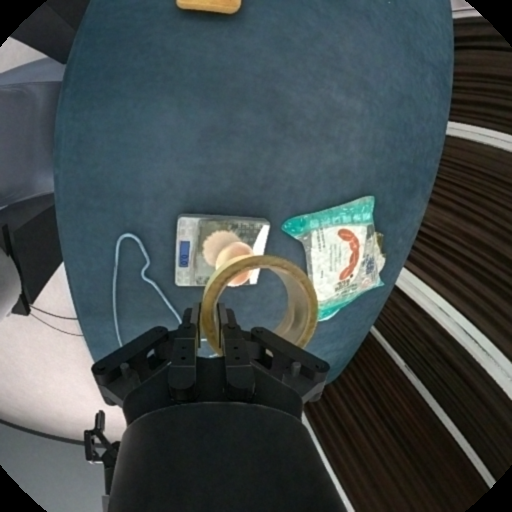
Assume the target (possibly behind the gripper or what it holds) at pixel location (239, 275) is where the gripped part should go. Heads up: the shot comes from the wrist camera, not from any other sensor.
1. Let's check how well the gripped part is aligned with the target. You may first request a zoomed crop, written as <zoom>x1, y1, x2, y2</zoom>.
<zoom>180, 250, 310, 380</zoom>
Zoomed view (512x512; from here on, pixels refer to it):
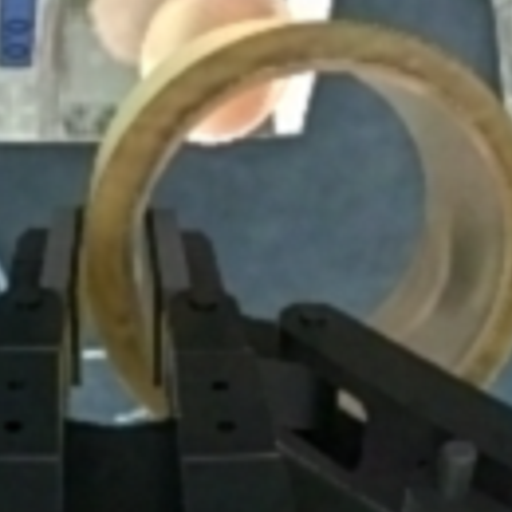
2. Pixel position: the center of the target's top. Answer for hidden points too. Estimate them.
[234, 98]
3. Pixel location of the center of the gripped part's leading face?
[282, 209]
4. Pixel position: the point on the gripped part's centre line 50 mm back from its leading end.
[327, 260]
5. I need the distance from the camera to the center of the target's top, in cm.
27.7 cm
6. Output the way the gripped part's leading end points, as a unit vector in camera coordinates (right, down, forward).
[-0.21, -0.02, 0.98]
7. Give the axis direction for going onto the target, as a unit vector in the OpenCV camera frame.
[-0.29, -0.46, 0.84]
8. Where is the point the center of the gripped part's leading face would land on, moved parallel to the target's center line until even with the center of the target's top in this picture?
[237, 107]
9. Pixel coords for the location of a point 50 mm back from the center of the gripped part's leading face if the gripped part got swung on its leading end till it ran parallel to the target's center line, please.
[344, 345]
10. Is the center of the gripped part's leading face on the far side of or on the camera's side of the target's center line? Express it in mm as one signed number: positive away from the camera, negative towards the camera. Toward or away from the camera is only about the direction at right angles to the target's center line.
4
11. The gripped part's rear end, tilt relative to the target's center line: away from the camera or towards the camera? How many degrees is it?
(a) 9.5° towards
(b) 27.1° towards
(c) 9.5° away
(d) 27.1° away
b
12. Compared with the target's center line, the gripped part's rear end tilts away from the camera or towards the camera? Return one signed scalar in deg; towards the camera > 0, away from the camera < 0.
27.1
